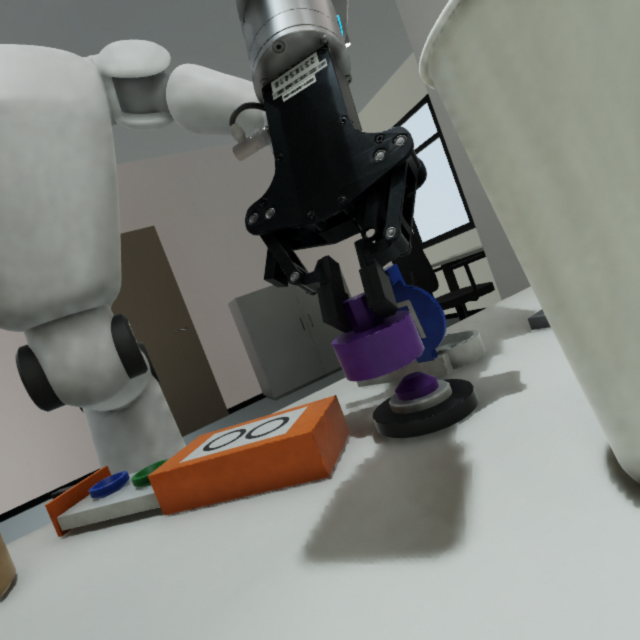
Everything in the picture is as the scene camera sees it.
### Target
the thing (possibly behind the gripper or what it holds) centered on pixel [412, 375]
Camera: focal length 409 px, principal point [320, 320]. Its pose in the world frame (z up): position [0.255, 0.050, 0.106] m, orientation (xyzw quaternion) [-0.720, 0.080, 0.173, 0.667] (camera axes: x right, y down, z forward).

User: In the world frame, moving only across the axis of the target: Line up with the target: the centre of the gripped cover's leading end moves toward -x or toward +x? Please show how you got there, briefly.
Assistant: Move to the right ≈ 9.7 mm, along [1.00, 0.01, 0.00]
Move further from the camera ≈ 2.9 mm, along [-0.01, 1.00, 0.00]
x: 9.7 × 1.0 + 2.9 × -0.01 = 9.7 mm
=> +x

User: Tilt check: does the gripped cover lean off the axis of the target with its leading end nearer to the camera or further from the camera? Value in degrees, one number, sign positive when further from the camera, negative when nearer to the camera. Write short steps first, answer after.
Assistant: If it were straight, the gripped cover would be seen about 78° from end-on
It's seen about 75° from end-on
Its top leans 78 - 75 = 3° nearer to the camera, so its leading end points further from the camera
=> 3

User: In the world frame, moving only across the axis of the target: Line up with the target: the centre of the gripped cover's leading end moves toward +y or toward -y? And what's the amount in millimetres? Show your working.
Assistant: Move to the right ≈ 9.7 mm, along [1.00, 0.01, 0.00]
Move further from the camera ≈ 2.9 mm, along [-0.01, 1.00, 0.00]
y: 9.7 × 0.01 + 2.9 × 1.0 = 3.0 mm
=> 3.0 mm +y

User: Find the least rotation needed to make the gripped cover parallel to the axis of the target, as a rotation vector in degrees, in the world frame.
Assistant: [-3, 2, 0]

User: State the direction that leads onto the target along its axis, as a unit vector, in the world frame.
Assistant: [0.00, 0.00, -1.00]

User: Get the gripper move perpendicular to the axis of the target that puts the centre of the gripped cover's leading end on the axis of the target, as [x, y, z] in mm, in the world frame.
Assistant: [9.7, 2.9, 0.0]

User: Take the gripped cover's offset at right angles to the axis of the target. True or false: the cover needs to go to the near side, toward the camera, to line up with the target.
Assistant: False

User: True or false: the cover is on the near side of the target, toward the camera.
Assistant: True

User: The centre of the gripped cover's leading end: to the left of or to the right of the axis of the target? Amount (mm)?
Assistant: 9.7 mm left

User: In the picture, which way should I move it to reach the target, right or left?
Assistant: right

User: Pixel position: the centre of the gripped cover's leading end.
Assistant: [384, 362]

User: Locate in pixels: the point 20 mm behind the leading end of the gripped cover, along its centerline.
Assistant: [368, 322]

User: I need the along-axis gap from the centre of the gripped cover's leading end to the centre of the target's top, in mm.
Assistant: 10.5

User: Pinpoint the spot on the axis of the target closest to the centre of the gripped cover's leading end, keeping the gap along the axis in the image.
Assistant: [404, 354]

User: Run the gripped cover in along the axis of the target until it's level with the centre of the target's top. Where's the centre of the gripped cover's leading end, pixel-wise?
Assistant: [392, 383]
